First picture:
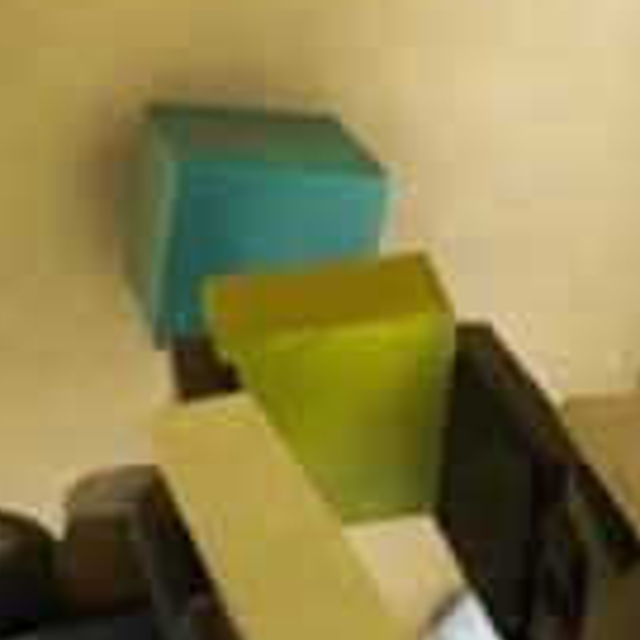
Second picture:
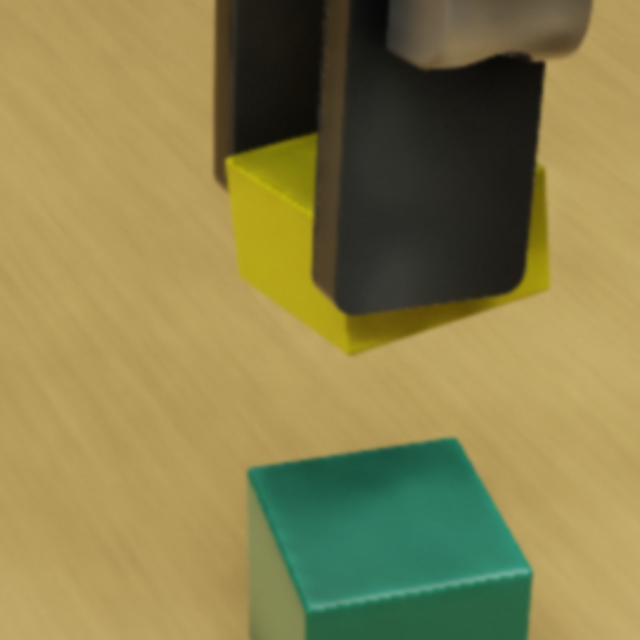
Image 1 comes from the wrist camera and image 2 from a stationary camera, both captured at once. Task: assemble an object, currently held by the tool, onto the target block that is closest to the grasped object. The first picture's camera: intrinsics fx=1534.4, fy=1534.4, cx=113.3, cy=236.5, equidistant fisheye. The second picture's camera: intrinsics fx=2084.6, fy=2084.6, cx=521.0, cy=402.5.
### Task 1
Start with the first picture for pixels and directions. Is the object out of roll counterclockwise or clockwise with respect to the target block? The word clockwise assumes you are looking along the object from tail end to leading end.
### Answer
Counterclockwise
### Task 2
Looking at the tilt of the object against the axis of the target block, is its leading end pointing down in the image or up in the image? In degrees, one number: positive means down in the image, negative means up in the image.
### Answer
-3
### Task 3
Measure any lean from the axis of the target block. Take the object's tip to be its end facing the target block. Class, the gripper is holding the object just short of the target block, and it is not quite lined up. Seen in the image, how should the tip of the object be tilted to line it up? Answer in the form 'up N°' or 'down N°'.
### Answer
down 3°
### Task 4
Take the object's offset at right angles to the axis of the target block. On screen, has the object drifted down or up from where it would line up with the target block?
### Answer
Up
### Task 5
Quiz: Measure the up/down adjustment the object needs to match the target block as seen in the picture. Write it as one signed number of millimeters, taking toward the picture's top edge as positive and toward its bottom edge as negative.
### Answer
-0.9 mm
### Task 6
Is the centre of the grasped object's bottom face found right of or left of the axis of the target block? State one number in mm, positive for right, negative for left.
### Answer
-2.1
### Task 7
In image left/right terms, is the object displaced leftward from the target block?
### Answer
Yes
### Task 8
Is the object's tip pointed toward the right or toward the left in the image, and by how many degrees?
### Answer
Toward the right, 7°
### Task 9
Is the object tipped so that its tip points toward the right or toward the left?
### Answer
Its tip points toward the right.
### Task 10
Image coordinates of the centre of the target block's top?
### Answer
[273, 264]
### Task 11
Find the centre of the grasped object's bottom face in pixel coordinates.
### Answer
[322, 362]
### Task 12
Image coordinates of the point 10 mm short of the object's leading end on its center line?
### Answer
[336, 408]
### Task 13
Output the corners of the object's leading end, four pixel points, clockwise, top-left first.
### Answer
[201, 277], [427, 247], [433, 440], [223, 469]
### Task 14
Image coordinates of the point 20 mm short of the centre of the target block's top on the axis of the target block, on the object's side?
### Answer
[314, 328]
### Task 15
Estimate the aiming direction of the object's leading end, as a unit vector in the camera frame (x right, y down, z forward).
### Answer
[-0.04, -0.43, 0.90]
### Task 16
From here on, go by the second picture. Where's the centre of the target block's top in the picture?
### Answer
[386, 517]
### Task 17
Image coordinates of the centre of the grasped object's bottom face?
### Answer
[392, 284]
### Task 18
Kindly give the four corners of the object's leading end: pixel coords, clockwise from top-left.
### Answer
[237, 278], [431, 219], [552, 291], [349, 359]
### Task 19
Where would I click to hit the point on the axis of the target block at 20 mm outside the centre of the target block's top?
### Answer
[390, 376]
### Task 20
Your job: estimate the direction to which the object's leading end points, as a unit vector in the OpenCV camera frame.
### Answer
[0.04, 0.88, 0.48]
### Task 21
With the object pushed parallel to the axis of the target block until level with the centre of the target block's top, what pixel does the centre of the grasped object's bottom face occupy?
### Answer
[386, 505]
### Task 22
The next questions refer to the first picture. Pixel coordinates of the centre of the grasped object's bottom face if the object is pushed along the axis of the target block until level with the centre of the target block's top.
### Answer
[258, 259]
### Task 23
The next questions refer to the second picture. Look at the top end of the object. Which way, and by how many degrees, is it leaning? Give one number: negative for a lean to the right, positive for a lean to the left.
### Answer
+6°
